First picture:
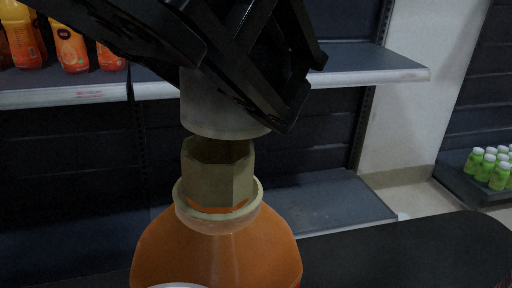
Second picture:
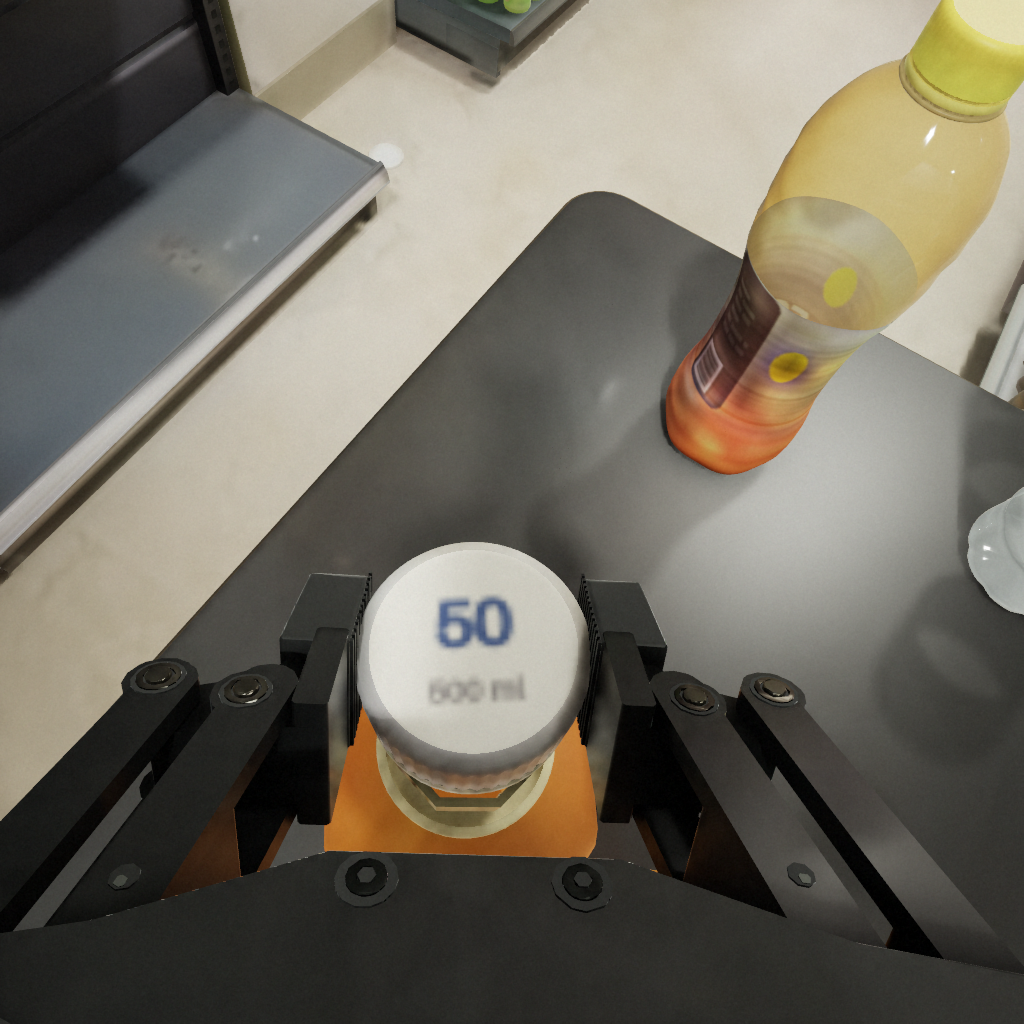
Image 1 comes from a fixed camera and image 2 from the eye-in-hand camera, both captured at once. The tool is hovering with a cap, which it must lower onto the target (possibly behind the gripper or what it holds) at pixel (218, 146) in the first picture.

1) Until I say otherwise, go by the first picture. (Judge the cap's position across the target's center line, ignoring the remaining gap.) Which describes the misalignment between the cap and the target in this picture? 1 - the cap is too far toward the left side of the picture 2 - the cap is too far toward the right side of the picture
2

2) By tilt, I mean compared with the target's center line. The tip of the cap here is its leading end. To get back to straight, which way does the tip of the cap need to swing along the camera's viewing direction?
Away from the camera

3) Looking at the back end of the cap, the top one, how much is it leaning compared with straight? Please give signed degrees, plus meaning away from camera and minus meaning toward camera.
+3.2°

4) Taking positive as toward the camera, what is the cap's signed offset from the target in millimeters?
-3.8 mm
